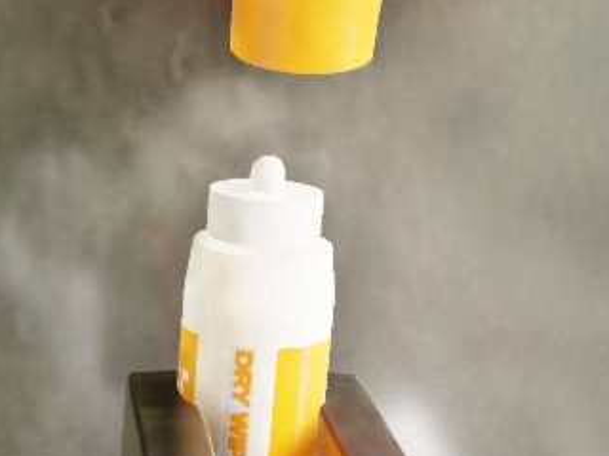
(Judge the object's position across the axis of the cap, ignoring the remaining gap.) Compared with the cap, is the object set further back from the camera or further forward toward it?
Further forward
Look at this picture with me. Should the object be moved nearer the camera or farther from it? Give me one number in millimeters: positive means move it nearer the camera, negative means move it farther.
-3.3 mm
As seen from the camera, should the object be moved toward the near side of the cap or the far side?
far
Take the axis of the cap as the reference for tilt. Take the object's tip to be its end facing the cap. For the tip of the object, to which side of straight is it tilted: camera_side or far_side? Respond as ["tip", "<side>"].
["tip", "far_side"]
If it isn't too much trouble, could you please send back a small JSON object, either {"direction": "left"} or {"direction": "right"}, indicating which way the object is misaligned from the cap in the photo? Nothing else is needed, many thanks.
{"direction": "left"}
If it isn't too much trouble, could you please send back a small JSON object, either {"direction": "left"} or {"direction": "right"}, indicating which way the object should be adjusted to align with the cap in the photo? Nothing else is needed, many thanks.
{"direction": "right"}
